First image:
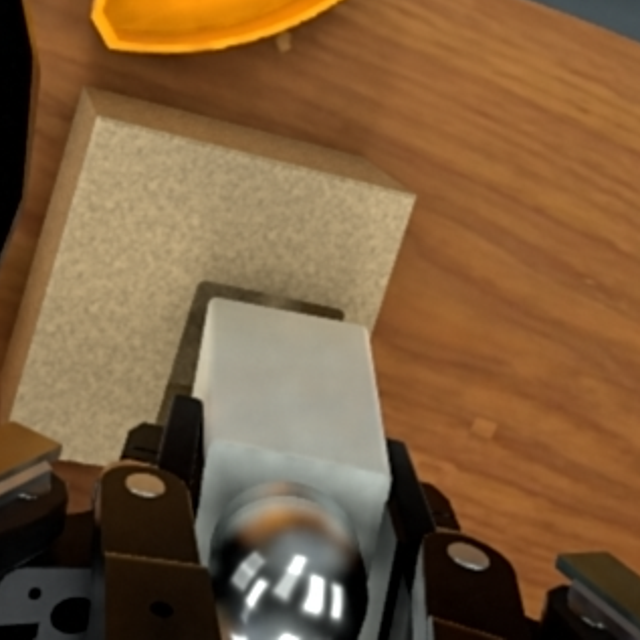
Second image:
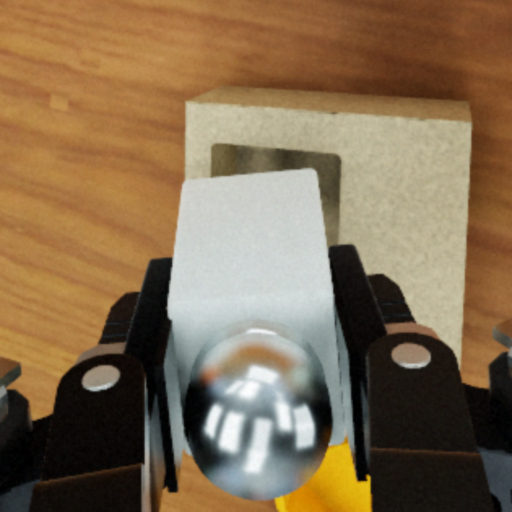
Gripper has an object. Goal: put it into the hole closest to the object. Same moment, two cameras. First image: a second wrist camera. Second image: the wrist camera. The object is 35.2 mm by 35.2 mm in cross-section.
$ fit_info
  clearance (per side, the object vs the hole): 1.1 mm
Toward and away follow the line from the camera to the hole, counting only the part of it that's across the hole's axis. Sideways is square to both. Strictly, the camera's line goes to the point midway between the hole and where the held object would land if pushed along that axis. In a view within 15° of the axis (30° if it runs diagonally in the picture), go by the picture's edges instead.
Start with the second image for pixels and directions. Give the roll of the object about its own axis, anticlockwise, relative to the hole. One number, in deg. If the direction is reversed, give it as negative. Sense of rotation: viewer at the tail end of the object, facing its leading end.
7

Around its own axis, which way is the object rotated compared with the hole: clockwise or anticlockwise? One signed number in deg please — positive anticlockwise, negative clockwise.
7

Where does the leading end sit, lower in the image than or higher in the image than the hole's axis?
Lower

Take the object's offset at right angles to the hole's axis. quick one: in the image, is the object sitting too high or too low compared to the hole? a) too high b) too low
b

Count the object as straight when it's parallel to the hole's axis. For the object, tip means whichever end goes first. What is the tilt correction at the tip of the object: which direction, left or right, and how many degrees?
Right, 16°

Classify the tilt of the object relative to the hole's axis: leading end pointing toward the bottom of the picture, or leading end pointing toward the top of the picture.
Up

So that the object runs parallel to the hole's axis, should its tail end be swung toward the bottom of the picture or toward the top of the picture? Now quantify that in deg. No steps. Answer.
Up, 2°

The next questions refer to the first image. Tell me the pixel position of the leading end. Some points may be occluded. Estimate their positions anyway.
(274, 386)

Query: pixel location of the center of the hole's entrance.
(251, 369)

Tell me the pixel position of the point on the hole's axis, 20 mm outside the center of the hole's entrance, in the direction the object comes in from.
(275, 414)

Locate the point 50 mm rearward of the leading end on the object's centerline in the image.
(281, 508)

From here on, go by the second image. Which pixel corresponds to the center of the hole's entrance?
(272, 213)

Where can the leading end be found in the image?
(255, 237)

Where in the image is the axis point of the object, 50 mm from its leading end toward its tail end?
(256, 341)

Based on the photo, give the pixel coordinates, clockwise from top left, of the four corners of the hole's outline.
(211, 142), (341, 154), (337, 288), (209, 269)

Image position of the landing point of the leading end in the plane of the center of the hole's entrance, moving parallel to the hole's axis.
(267, 222)

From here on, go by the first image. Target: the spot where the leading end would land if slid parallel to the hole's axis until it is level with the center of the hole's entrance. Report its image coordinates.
(259, 359)

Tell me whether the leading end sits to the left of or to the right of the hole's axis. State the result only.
Right
